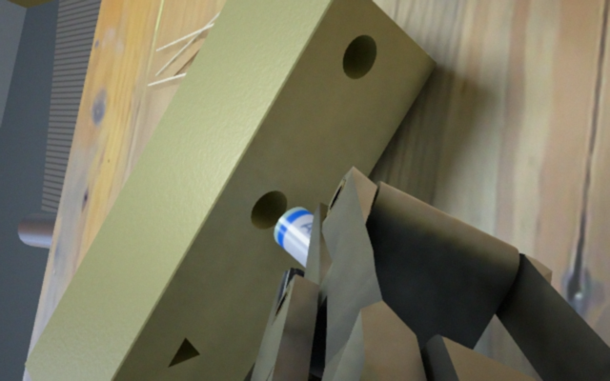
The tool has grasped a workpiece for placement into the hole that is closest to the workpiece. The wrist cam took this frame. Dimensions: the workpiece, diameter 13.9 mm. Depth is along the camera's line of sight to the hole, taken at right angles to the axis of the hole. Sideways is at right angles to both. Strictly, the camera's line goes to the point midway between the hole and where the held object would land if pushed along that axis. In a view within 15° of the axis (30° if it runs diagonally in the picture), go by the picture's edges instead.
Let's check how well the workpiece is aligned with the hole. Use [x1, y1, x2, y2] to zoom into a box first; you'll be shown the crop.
[210, 160, 320, 270]
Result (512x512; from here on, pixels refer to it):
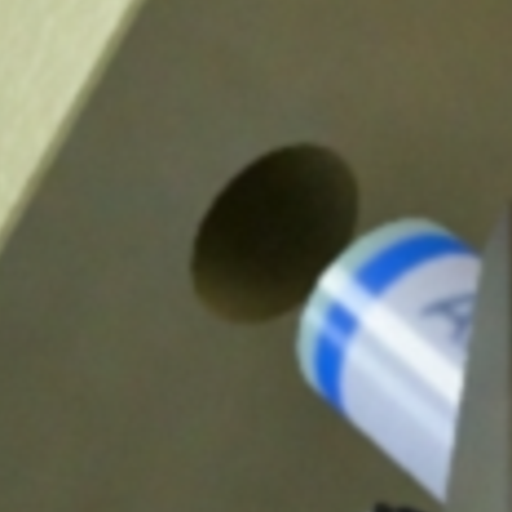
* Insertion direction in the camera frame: [-0.60, -0.45, 0.66]
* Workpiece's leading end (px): [376, 306]
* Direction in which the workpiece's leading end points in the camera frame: [-0.61, -0.46, 0.65]
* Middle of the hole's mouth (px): [276, 235]
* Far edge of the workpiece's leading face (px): [425, 346]

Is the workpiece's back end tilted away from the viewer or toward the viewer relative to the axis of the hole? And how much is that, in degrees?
Away, 1°
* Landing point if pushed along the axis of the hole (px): [259, 208]
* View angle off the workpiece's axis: 51°
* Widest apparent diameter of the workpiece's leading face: 205 px
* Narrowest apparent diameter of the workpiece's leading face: 129 px

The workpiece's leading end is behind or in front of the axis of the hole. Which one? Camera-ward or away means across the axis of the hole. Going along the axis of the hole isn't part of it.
In front

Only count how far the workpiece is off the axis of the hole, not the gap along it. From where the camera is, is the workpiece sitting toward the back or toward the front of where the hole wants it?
front
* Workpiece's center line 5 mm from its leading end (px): [420, 343]
